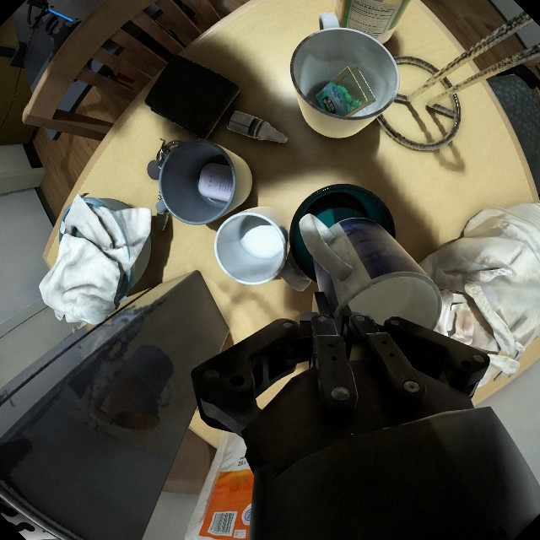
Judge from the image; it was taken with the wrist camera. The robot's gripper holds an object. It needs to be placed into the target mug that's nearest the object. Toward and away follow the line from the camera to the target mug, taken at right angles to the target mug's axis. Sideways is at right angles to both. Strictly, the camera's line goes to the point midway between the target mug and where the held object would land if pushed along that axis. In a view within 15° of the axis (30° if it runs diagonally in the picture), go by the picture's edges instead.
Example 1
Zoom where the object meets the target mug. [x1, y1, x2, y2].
[180, 90, 430, 340]
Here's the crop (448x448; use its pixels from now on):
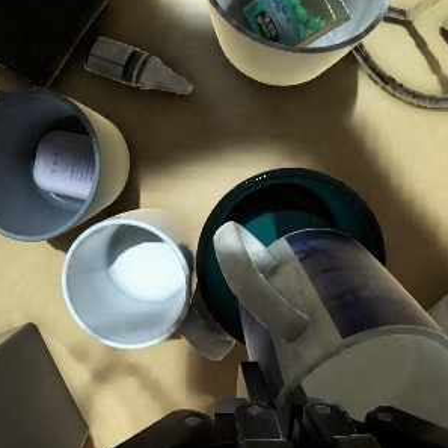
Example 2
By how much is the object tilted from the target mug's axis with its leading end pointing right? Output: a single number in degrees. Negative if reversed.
-1
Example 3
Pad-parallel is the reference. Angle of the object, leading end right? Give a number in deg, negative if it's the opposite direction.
-1
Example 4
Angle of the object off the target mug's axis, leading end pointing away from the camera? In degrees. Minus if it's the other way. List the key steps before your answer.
Leading end at (310, 298)
50 mm back along its center line: (340, 353)
If it were straight, that would be at (329, 334)
The difference has a component of 23.3 px away from the camera
At about 2.18 px/mm, that's 23.3 / 2.18 = 10.7 mm
Its tail end leans asin(10.7 / 50) = 12° that way, so its leading end points towards the camera
Answer: -12
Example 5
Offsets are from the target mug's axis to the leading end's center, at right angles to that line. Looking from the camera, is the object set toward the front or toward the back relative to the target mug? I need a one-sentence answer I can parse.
It is set toward the back.
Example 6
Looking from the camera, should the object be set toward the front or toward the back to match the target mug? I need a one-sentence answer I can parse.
It should be set toward the front.
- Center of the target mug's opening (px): (294, 268)
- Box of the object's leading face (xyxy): [238, 227, 377, 359]
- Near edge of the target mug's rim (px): (249, 188)
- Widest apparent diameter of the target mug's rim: 177 px
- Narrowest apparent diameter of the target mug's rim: 172 px
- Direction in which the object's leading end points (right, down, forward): [0.03, -0.51, 0.86]
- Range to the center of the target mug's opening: 23.7 cm
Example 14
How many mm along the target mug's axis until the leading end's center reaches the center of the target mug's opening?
Hard to tell from nearly end-on: probably 5 to 30 mm. A look from the side would settle it.
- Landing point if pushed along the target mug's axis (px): (307, 292)
